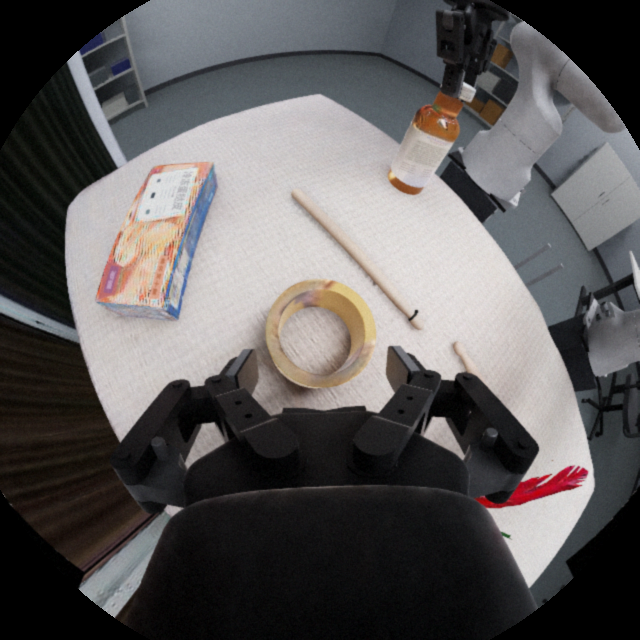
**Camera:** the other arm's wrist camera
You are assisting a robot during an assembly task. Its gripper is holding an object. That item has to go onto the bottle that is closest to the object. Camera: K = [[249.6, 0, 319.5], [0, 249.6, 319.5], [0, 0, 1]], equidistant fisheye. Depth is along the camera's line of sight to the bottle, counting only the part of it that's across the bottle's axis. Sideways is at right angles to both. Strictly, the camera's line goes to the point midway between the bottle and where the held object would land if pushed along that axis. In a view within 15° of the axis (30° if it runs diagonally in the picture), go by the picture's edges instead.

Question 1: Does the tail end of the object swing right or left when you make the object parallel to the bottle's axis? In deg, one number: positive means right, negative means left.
4

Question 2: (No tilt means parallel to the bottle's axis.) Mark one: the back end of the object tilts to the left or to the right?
left

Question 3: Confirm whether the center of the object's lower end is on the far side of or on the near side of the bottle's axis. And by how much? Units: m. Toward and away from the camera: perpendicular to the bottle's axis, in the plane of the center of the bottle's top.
Hard to tell from this view: probably between 0.017 m to the near side and 0.010 m to the far side. I'd look again from closer, or from another side.
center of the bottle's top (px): [451, 98]
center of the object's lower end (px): [455, 94]
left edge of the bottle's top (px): [439, 91]
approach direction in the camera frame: [-0.13, 0.28, 0.95]
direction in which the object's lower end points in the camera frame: [-0.09, 0.34, 0.94]
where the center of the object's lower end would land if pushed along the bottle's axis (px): [453, 99]
